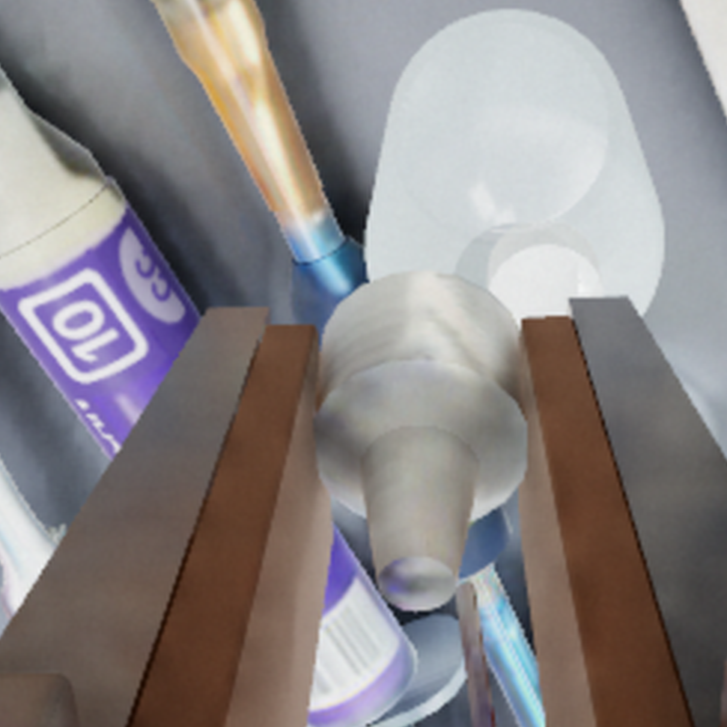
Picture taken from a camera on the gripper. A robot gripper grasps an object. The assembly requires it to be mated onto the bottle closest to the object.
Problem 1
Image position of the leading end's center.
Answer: (422, 358)
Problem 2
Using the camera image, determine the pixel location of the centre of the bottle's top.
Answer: (546, 300)
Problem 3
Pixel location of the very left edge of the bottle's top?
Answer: (487, 303)
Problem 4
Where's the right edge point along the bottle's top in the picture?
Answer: (604, 296)
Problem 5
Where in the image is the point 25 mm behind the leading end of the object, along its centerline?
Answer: (414, 659)
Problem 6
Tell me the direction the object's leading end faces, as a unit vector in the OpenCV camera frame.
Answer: [0.00, -0.69, 0.72]
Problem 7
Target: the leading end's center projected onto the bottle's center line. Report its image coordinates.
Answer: (568, 461)
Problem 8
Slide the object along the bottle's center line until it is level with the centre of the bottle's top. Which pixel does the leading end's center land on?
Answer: (430, 212)
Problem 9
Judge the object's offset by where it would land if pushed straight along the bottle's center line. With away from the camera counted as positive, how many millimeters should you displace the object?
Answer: 8 mm
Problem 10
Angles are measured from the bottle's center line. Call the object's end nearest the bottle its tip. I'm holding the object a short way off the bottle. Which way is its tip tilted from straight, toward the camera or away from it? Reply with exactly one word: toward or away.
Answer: toward
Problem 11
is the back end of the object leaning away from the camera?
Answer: yes
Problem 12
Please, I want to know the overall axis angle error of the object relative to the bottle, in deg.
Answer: 10.7°
